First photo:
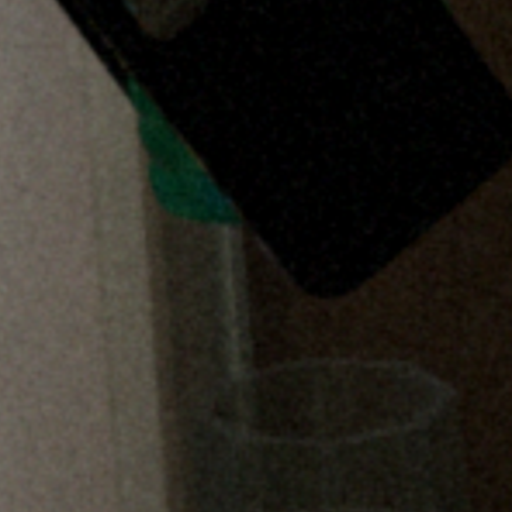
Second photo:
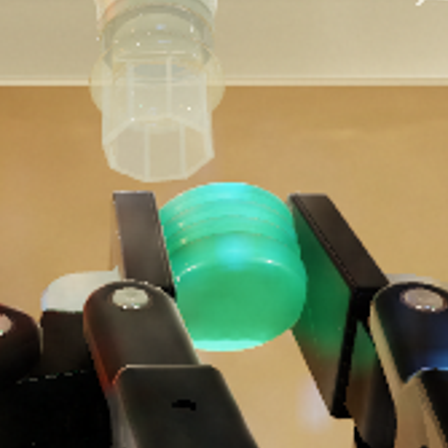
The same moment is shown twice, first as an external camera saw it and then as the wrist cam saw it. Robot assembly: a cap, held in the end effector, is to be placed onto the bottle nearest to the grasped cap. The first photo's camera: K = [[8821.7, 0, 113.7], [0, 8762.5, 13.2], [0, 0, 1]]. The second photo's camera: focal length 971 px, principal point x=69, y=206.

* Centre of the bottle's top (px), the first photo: x=324, y=401
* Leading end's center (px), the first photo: x=320, y=167
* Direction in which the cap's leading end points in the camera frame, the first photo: [0.25, 0.93, 0.27]
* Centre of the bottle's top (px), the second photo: x=158, y=149
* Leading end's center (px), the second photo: x=218, y=232
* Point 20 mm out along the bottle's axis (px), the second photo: x=159, y=242
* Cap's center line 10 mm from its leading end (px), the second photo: x=226, y=276
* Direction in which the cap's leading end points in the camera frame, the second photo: [-0.02, -0.71, 0.70]
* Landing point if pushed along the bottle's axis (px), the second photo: x=214, y=163
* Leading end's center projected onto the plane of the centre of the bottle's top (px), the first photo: x=332, y=352

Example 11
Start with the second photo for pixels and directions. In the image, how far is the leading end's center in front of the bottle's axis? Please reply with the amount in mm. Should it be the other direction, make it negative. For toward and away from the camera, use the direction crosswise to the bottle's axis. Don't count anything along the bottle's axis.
-5

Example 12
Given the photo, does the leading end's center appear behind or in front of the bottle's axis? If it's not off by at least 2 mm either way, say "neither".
Behind

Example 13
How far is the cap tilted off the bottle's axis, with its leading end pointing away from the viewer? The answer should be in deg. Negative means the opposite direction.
9

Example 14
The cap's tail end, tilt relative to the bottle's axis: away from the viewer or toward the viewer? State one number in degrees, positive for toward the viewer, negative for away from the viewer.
9

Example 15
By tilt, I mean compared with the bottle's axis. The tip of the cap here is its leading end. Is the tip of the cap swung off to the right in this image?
No.
